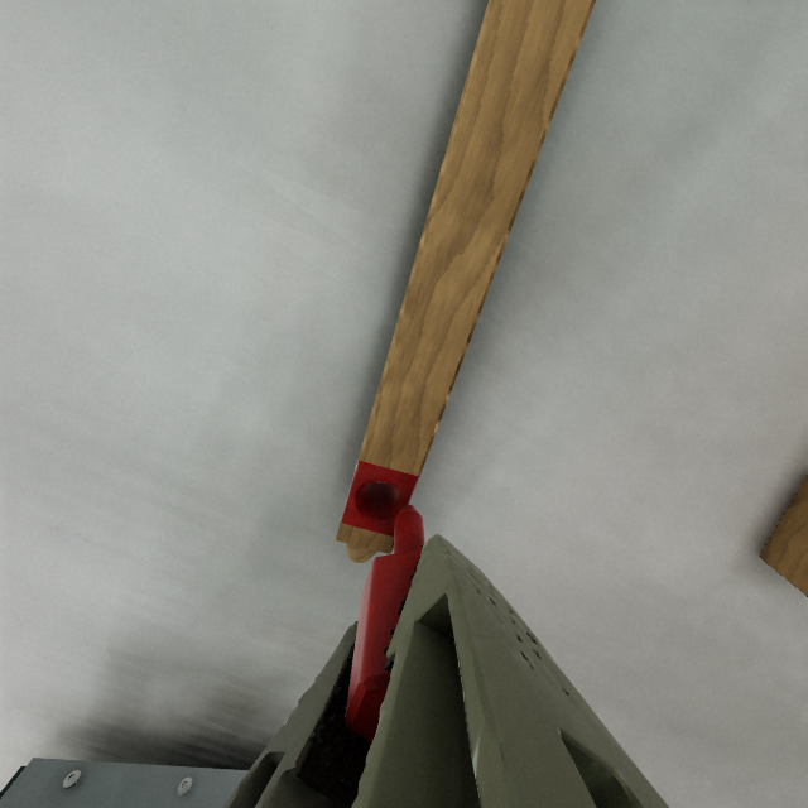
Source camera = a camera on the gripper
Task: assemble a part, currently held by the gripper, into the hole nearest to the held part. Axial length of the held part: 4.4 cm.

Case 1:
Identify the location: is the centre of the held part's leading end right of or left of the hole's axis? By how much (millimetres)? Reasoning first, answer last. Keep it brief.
Leading end at (408, 509), hole at (378, 500)
Gap along the axis ≈ 0.5 mm
Pushed straight in, it lands at (409, 507)
Its miss has a component of 30.7 px right
Scale that way ≈ 3.88 px/mm
Offset = 30.7 / 3.88 = 7.9 mm
Final answer: Right, 7.9 mm
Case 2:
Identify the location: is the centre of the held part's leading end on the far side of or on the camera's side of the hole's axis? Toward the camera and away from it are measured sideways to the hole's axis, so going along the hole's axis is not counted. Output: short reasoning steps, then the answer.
Leading end at (408, 509), hole at (378, 500)
Gap along the axis ≈ 0.5 mm
Pushed straight in, it lands at (409, 507)
Its miss has a component of 4.4 px away from the camera
Scale that way ≈ 3.21 px/mm
Offset = 4.4 / 3.21 = 1.4 mm
Final answer: Far side
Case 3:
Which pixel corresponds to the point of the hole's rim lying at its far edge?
(377, 518)
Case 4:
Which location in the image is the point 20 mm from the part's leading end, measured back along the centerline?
(409, 573)
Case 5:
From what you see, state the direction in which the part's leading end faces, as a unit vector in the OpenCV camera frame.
[0.00, -0.35, 0.94]
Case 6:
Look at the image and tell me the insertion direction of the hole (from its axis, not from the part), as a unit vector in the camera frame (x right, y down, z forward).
[0.03, -0.36, 0.93]
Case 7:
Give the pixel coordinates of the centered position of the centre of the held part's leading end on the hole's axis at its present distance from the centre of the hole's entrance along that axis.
(378, 501)
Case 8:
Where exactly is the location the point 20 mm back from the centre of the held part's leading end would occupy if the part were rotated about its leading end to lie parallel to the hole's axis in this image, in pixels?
(407, 573)
